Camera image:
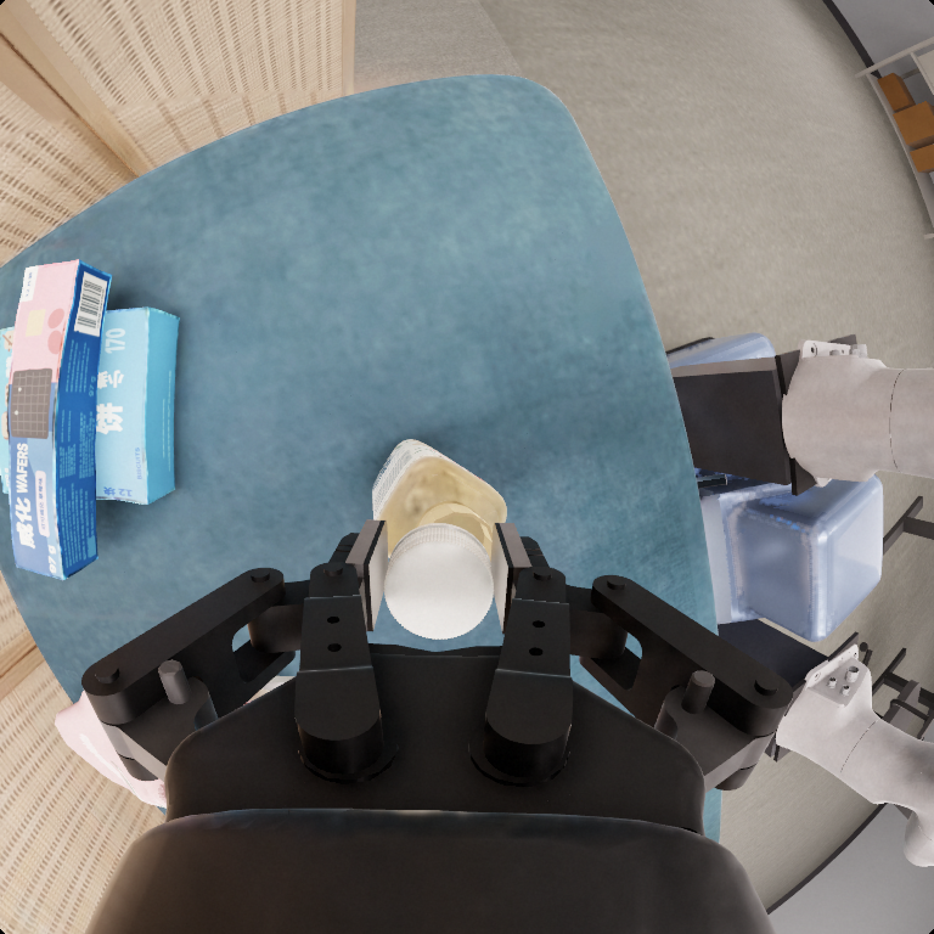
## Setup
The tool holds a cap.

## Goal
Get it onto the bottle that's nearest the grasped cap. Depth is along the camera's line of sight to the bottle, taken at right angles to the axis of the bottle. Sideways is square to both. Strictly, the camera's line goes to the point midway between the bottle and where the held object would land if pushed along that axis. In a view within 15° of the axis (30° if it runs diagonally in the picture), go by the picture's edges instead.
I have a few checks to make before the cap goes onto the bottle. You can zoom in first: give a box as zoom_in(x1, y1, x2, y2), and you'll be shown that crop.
zoom_in(330, 470, 530, 670)
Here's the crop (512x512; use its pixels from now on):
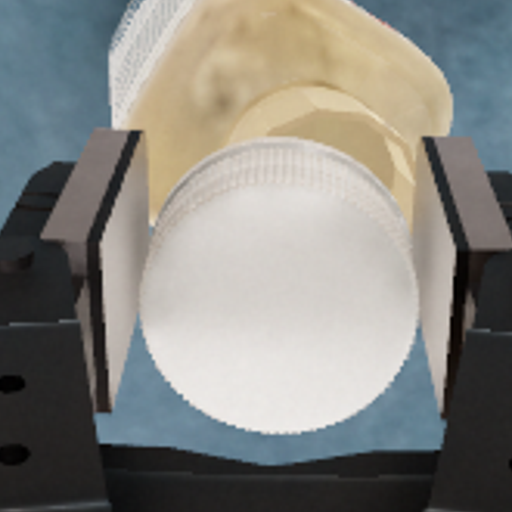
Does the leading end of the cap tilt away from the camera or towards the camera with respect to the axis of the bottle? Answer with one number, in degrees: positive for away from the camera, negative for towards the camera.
4.4
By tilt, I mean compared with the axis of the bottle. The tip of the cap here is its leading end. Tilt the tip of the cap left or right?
Left
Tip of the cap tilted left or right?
Right
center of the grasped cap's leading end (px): (280, 263)
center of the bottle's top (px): (329, 203)
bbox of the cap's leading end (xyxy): [148, 135, 412, 382]
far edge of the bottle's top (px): (372, 282)
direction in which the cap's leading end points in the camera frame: [-0.05, -0.12, 0.99]
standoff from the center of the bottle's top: 23.9 mm
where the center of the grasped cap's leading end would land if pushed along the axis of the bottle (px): (257, 213)
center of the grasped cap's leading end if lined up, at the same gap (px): (361, 251)
